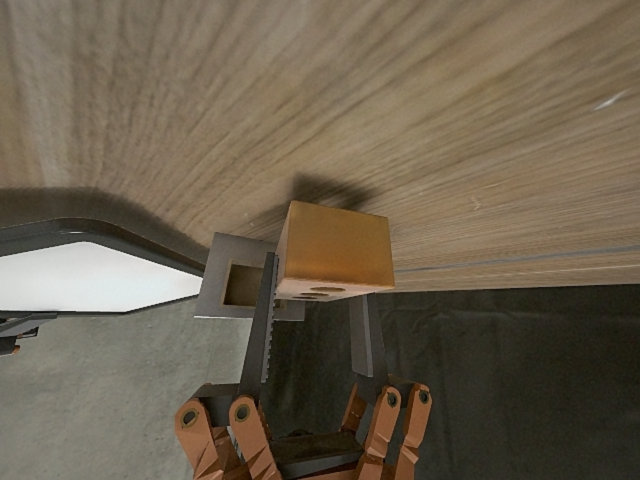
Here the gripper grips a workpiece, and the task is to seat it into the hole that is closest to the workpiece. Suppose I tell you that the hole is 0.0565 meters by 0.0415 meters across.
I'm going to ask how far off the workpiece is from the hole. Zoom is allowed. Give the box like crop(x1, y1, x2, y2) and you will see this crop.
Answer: crop(140, 170, 380, 410)
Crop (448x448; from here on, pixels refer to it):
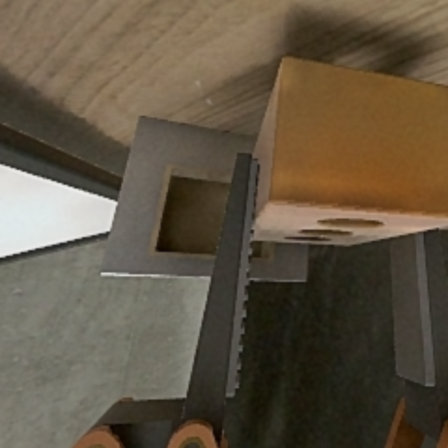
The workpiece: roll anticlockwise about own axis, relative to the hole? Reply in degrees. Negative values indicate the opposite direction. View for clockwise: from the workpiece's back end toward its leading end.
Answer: 1
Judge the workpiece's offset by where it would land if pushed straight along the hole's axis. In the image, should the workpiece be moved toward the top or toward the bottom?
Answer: Bottom
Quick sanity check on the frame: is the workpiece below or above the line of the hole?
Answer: Above
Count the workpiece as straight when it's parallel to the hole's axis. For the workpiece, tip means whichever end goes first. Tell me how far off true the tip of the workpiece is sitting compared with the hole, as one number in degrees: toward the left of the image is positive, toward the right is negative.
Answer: -8°
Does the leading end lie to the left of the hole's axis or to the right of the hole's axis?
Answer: right
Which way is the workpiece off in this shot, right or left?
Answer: It's off to the right.
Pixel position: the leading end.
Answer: (300, 203)
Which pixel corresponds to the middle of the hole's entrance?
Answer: (221, 213)
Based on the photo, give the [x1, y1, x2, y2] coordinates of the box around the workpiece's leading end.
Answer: [240, 161, 351, 245]
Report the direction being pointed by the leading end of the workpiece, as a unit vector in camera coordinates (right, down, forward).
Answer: [-0.29, 0.34, 0.90]
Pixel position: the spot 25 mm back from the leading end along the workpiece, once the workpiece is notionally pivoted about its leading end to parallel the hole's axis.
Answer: (319, 195)
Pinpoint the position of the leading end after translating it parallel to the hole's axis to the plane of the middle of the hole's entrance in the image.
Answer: (280, 211)
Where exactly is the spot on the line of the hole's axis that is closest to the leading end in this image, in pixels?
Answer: (232, 205)
